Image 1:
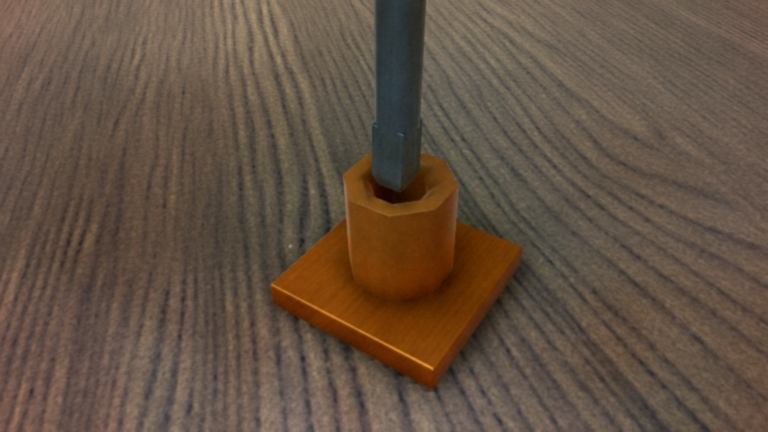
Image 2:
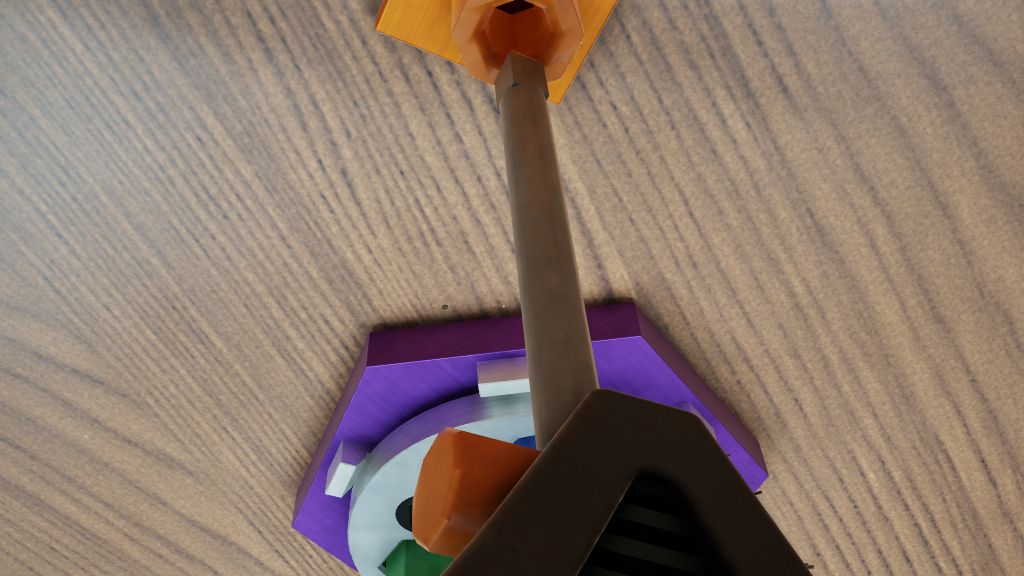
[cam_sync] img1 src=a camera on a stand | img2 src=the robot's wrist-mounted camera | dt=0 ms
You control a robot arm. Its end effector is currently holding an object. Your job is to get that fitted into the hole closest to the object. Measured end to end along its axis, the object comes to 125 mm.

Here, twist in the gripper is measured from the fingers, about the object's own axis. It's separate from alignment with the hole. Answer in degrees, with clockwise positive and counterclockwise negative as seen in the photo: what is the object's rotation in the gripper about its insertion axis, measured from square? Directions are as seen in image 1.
+9°

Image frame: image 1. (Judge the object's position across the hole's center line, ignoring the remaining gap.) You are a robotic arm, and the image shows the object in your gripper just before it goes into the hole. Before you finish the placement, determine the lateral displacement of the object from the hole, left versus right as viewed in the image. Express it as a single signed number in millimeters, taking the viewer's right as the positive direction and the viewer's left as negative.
-0.9 mm

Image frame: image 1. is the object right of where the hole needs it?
no

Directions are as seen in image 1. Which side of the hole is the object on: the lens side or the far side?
the lens side

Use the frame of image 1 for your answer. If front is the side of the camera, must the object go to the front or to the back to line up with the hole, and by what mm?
To the back, 5.6 mm.
